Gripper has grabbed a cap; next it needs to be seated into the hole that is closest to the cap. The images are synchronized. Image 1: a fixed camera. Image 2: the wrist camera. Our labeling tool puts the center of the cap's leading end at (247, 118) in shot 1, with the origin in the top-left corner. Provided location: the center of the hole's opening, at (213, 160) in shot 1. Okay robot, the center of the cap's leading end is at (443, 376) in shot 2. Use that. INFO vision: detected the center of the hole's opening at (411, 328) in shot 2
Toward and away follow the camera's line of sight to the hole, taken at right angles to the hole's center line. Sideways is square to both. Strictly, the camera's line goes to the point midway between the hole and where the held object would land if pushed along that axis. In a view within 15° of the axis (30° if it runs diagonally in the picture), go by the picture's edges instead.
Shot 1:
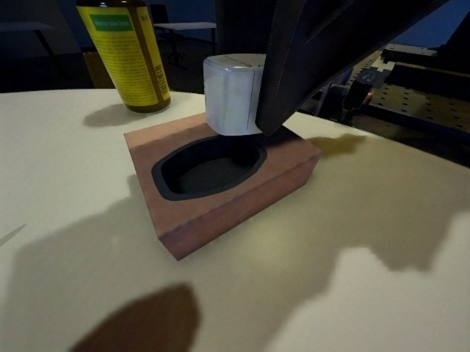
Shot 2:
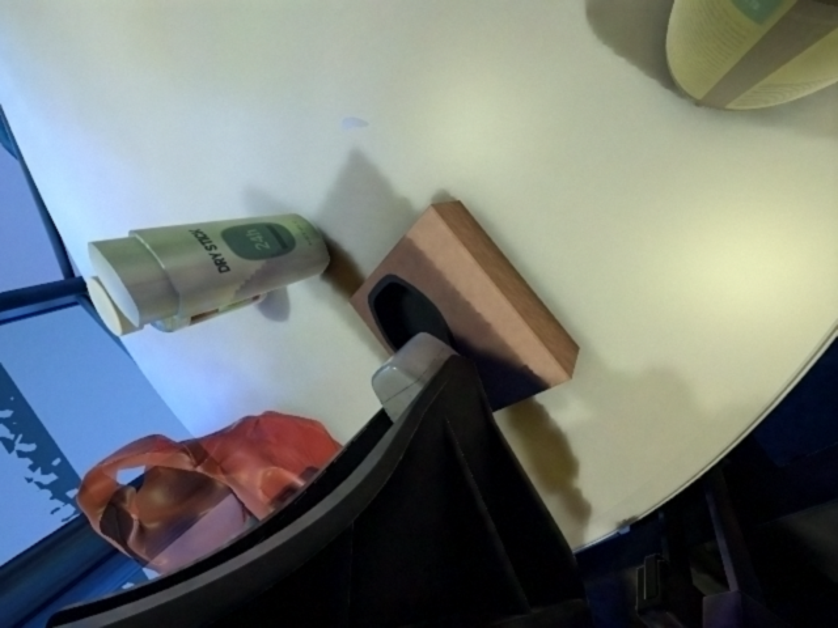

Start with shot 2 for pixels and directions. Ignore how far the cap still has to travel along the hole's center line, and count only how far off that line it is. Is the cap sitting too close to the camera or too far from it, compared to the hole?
Too close

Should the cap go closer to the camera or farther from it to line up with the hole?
Farther

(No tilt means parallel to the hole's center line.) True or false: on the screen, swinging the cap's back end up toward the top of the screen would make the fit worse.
False

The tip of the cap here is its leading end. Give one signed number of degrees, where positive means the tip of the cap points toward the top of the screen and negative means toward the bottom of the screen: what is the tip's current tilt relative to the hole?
4.3

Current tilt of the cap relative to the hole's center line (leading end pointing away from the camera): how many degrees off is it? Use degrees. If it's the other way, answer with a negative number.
0.5
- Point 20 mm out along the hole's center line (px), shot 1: (209, 124)
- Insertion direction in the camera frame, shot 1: [-0.02, 0.67, 0.74]
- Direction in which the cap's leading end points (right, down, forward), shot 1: [-0.08, 0.71, 0.70]
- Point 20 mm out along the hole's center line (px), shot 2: (387, 345)
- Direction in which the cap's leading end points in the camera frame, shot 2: [0.46, -0.39, 0.79]
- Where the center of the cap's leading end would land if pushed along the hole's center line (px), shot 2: (454, 364)
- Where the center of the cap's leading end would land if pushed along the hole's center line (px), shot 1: (246, 137)
